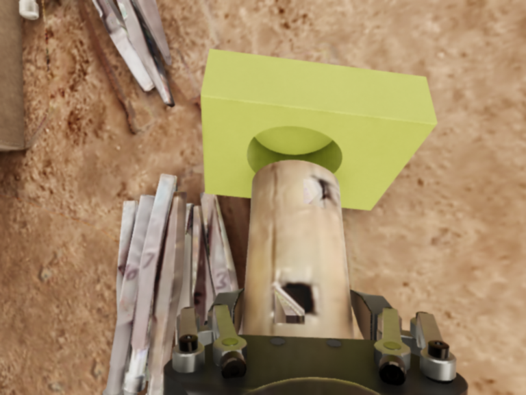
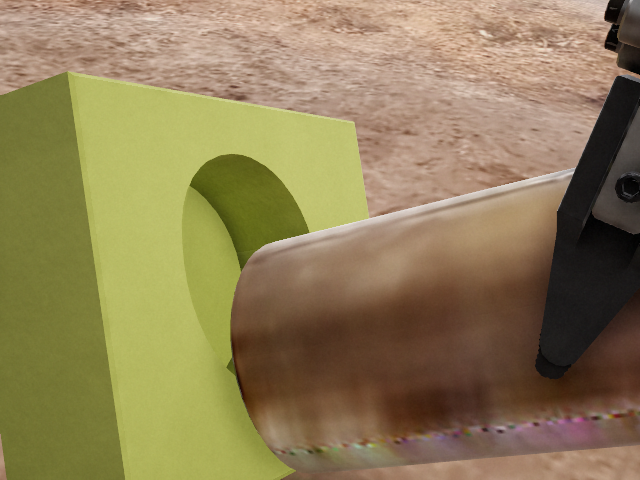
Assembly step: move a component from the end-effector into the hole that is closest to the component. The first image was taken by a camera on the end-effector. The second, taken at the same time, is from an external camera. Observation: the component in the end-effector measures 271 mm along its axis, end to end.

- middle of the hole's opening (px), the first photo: [291, 159]
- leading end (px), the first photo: [293, 186]
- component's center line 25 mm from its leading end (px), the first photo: [293, 216]
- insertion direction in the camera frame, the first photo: [0.05, -0.86, 0.51]
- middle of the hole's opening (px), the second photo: [256, 269]
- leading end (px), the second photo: [295, 356]
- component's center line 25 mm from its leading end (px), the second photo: [373, 344]
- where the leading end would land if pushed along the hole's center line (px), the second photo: [281, 357]
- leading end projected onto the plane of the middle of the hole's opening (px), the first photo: [293, 181]
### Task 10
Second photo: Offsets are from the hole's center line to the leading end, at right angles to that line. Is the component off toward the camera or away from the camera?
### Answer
away from the camera
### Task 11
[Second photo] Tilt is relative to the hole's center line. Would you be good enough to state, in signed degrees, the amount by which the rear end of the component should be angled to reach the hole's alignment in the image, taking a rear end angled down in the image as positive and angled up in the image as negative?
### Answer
+3°
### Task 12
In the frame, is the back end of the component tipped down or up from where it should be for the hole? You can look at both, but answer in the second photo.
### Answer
up
